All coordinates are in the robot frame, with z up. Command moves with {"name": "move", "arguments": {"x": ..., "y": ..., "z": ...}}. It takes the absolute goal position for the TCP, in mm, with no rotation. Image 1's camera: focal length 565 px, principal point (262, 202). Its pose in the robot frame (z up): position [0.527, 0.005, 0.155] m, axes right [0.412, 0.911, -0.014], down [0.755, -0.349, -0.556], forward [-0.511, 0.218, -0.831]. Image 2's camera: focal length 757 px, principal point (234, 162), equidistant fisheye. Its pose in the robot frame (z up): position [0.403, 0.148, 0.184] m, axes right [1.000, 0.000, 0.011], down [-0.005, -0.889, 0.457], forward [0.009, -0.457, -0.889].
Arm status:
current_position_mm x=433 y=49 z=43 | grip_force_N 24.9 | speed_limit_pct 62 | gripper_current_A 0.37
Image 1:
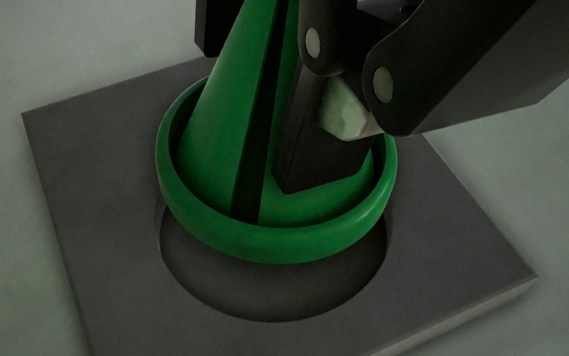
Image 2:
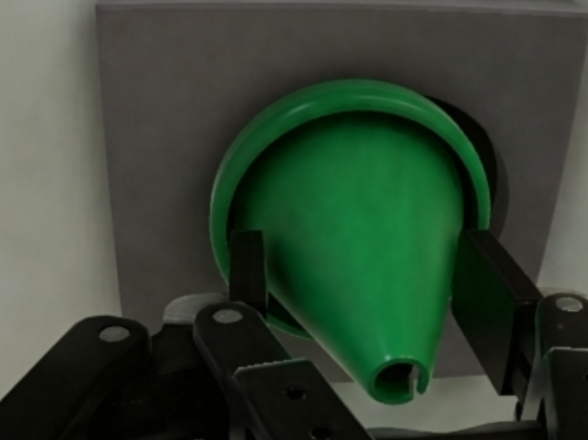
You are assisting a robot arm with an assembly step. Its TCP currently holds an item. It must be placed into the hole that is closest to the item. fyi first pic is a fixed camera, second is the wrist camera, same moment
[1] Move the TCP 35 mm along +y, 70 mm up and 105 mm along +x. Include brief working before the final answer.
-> Now at x=433 y=49 z=43
Move by x=105 y=35 z=70
x: 433 + 105 = 538
y: 49 + 35 = 84
z: 43 + 70 = 113
Final answer: {"name": "move", "arguments": {"x": 538, "y": 84, "z": 113}}
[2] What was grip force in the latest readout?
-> 24.9 N
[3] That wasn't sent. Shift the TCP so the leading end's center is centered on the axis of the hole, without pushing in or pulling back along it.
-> {"name": "move", "arguments": {"x": 444, "y": 43, "z": 43}}
